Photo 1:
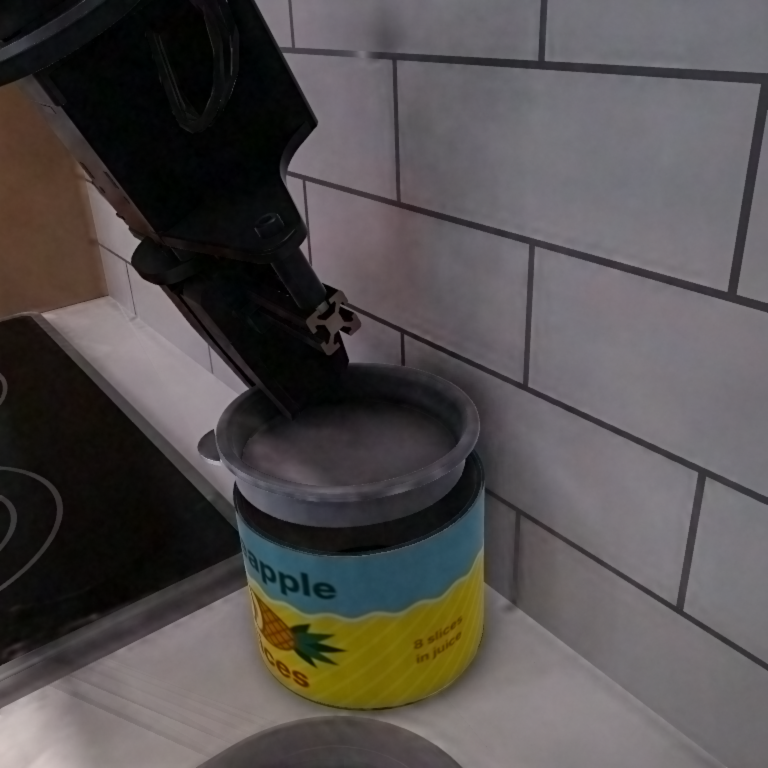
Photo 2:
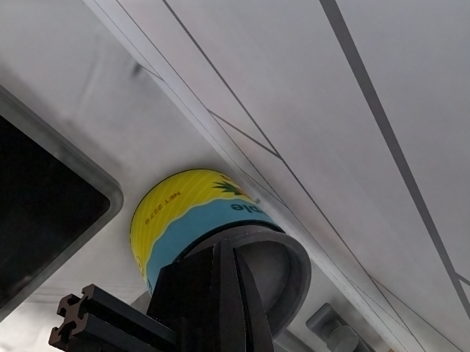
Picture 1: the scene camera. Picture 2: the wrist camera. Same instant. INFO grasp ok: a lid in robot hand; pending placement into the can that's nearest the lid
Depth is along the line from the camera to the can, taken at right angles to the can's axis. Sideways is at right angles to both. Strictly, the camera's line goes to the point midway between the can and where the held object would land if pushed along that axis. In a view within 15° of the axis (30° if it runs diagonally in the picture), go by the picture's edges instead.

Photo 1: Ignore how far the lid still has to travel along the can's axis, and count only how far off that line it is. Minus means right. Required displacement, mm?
-1.8 mm

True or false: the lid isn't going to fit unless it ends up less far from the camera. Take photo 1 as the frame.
True

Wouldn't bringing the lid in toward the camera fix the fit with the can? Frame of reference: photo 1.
Yes

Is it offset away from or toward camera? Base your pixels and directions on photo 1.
Away
